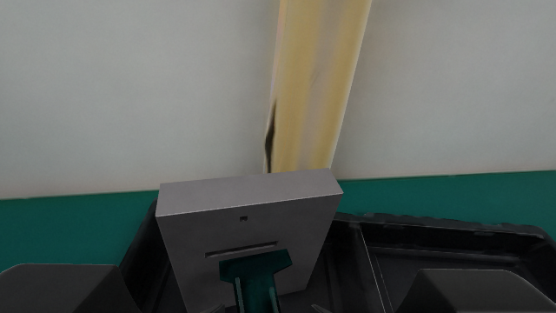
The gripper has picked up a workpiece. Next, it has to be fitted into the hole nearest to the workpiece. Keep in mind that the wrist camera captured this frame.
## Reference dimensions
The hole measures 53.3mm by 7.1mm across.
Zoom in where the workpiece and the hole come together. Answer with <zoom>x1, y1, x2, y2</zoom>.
<zoom>170, 163, 320, 313</zoom>
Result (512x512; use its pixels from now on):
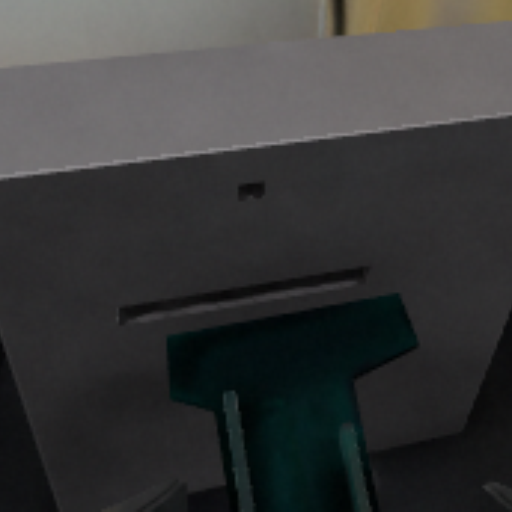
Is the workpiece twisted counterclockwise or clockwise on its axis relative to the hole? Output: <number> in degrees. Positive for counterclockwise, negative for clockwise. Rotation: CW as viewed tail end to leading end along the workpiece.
3
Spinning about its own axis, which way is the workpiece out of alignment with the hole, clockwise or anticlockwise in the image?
It's out anticlockwise.
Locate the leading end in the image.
[285, 313]
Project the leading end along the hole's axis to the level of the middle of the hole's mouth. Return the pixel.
[278, 276]
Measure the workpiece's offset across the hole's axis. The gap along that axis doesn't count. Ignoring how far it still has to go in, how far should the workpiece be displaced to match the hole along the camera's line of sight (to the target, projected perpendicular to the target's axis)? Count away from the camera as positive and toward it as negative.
+4.7 mm
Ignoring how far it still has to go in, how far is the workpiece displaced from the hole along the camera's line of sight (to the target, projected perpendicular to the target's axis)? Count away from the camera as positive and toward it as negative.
-4.7 mm
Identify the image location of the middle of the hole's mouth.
[248, 295]
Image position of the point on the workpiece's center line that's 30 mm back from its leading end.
[315, 470]
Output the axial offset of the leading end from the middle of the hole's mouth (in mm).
8.5 mm
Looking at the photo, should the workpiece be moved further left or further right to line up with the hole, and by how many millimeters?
Further left, 6.8 mm
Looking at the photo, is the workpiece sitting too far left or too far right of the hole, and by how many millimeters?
Too far right, 6.8 mm
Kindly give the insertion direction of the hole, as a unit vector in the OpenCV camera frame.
[-0.24, -0.63, 0.74]
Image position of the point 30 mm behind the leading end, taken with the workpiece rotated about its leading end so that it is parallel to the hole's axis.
[314, 469]
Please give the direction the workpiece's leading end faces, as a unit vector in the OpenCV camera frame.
[-0.25, -0.64, 0.73]
